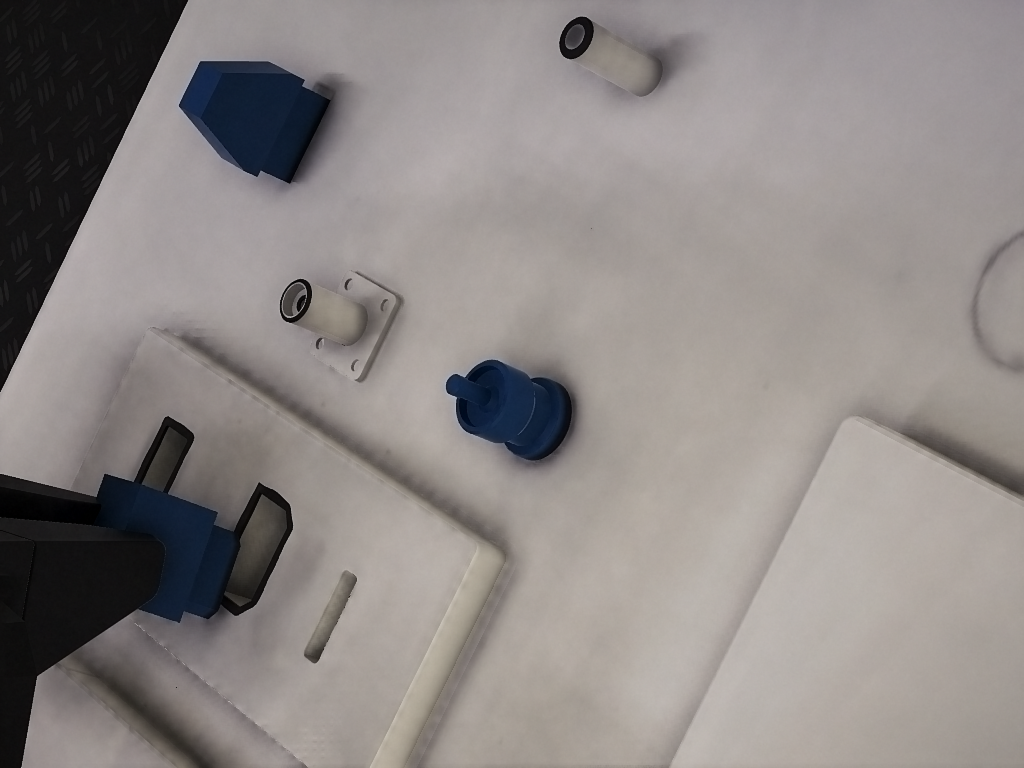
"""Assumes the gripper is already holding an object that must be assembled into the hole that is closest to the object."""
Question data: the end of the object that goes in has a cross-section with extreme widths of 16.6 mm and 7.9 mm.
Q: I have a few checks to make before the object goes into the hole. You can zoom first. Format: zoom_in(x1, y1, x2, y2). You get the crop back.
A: zoom_in(80, 480, 340, 740)
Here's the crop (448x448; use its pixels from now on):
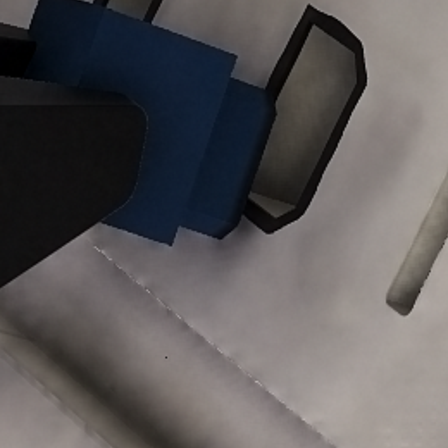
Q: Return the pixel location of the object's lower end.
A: [236, 162]
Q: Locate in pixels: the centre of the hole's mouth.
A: [297, 123]
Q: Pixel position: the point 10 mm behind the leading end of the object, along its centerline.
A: [164, 137]
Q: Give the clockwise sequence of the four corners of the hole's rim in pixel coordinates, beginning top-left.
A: [309, 20], [367, 61], [285, 229], [229, 185]
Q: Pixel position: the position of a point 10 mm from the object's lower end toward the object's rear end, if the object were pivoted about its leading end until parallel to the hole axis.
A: [164, 139]
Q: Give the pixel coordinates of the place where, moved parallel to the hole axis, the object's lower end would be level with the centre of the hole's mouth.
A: [250, 167]
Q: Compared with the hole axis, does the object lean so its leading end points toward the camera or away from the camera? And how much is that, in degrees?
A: Toward, 1°
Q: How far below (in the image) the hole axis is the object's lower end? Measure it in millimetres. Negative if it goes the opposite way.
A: 6.0
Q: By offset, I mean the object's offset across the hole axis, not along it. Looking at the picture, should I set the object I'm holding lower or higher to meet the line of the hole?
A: higher
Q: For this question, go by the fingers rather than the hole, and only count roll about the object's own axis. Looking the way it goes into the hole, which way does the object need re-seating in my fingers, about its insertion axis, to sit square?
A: Clockwise
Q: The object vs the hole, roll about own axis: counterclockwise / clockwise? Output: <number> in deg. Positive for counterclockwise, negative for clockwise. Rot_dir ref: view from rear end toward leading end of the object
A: 12
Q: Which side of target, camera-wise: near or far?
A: Far.
